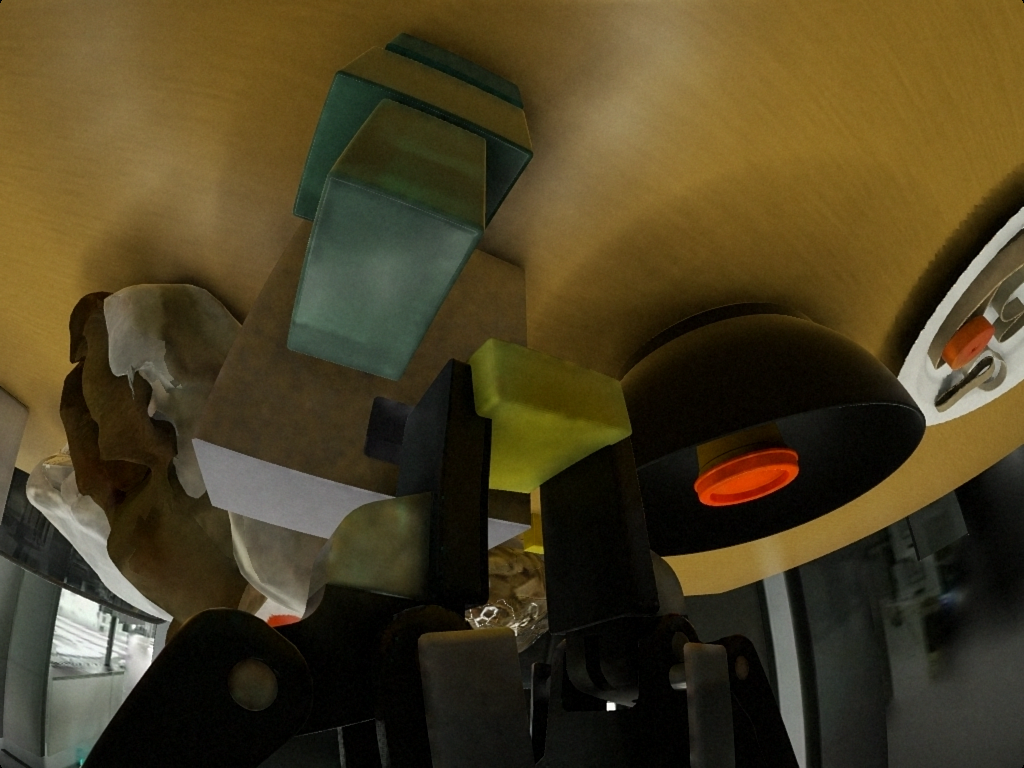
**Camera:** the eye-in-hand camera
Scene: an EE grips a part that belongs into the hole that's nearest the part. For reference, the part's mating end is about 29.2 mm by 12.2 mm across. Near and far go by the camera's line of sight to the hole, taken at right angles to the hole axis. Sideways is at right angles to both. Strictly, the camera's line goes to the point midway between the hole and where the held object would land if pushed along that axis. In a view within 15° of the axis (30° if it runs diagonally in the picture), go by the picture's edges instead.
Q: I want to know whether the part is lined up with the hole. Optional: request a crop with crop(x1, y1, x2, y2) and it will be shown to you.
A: crop(260, 300, 620, 660)
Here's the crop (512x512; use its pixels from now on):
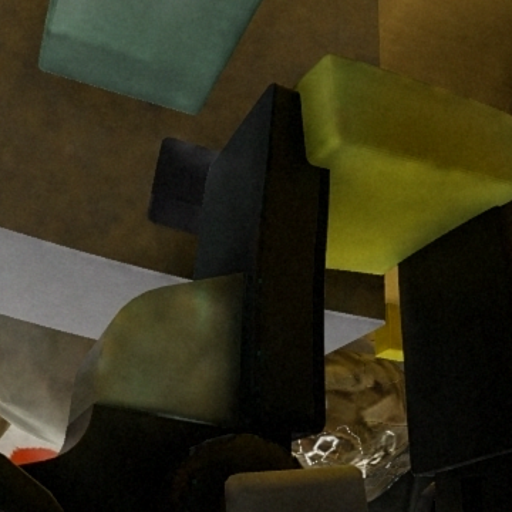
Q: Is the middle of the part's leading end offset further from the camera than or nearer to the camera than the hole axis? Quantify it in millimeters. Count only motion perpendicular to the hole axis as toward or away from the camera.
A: 1 mm nearer
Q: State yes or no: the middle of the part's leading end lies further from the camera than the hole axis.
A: no
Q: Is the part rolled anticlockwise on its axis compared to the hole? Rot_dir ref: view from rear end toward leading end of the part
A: yes
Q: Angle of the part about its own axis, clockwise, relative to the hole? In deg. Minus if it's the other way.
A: -7
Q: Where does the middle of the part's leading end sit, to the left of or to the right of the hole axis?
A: right
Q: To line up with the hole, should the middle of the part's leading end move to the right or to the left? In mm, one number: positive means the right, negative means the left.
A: -8
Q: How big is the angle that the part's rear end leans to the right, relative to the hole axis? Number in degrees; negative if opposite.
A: +3
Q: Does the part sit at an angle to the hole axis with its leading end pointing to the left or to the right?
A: left
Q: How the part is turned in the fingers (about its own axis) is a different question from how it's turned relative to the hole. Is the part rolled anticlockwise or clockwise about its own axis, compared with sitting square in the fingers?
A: anticlockwise
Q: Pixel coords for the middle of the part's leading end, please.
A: (300, 231)
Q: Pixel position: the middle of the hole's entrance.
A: (253, 203)
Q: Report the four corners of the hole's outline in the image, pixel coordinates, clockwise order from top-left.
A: (163, 132), (345, 187), (344, 271), (145, 220)
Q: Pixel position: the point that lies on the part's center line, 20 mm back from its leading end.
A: (374, 172)
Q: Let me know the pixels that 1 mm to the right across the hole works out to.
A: 6.4
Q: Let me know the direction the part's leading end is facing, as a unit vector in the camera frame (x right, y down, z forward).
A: [-0.54, 0.50, 0.67]
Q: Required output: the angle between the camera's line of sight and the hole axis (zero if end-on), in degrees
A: 34
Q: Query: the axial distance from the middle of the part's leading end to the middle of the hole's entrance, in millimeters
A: 5
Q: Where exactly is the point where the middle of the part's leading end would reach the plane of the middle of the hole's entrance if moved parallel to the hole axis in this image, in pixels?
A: (287, 243)
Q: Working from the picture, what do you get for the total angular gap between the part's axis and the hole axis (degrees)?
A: 4
